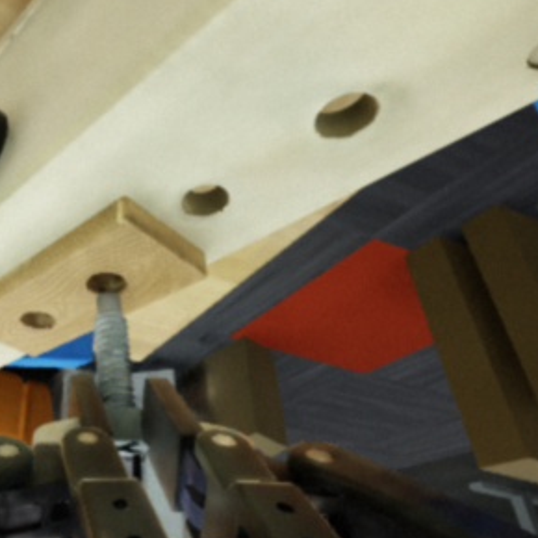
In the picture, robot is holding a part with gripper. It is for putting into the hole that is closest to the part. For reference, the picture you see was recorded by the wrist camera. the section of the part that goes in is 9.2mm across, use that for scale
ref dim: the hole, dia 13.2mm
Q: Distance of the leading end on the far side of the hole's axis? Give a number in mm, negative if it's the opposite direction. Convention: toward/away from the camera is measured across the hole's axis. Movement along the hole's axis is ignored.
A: 4.9
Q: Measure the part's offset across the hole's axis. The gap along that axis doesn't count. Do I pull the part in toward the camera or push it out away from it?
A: Pull it in toward the camera, 4.9 mm.
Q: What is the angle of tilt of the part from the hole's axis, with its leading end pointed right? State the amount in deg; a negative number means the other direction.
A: -5
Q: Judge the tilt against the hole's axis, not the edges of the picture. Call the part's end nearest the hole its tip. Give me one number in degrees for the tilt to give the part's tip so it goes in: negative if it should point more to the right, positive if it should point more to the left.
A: -5°
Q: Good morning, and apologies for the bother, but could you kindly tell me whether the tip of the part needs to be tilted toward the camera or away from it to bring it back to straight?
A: Away
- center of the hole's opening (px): (106, 284)
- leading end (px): (108, 297)
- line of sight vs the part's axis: 59 deg
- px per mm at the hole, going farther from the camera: 1.7
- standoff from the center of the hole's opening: 2.0 mm
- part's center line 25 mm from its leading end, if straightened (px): (107, 362)
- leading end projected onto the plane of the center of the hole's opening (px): (108, 292)
